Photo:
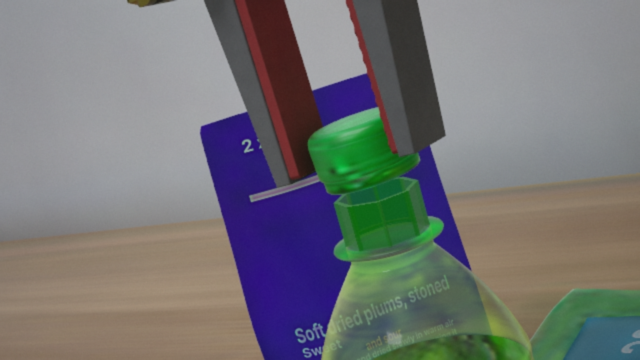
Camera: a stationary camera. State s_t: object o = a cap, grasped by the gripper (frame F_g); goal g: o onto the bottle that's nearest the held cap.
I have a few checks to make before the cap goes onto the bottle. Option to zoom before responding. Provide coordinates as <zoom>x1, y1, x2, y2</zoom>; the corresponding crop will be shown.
<zoom>310, 70, 480, 240</zoom>
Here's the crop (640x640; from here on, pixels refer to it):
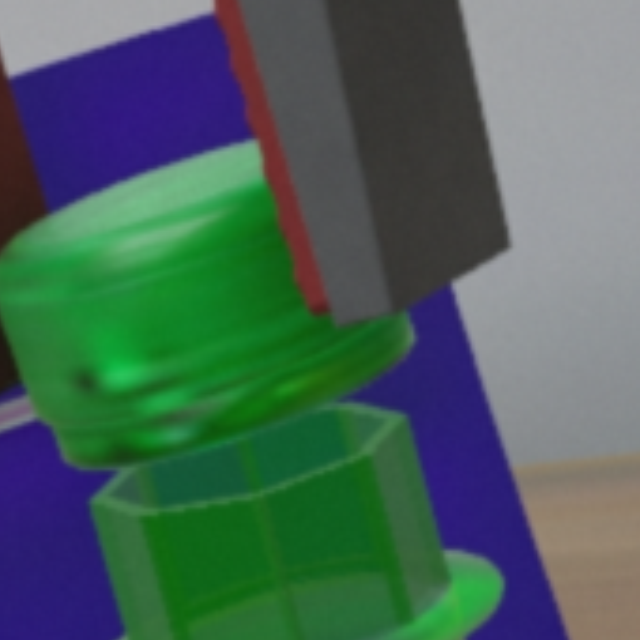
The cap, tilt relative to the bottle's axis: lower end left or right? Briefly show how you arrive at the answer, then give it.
Lower end at (240, 400)
10 mm back along its center line: (196, 277)
If it were straight, that would be at (205, 275)
The difference has a component of 9.4 px left
At about 13.34 px/mm, that's 9.4 / 13.34 = 0.7 mm
Its rear end leans asin(0.7 / 10) = 4° that way, so its lower end points right
Answer: right
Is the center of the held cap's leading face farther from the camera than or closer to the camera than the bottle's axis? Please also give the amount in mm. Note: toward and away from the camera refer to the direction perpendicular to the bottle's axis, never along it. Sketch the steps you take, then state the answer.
Lower end at (240, 400), bottle at (247, 457)
Gap along the axis ≈ 3.5 mm
Pushed straight on, it lands at (252, 444)
Its miss has a component of 11.2 px farther from the camera
Scale that way ≈ 3.19 px/mm
Offset = 11.2 / 3.19 = 3.5 mm
Answer: farther, 3.5 mm
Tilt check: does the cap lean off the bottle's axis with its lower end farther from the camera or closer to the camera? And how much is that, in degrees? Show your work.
If it were straight, the cap would be seen about 77° from end-on
It's seen about 79° from end-on
Its rear end leans 79 - 77 = 2° farther from the camera, so its lower end points closer to the camera
Answer: closer, 2°
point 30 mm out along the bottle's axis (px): (142, 75)
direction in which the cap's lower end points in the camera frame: [0.33, 0.92, 0.18]
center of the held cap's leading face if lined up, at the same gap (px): (235, 413)
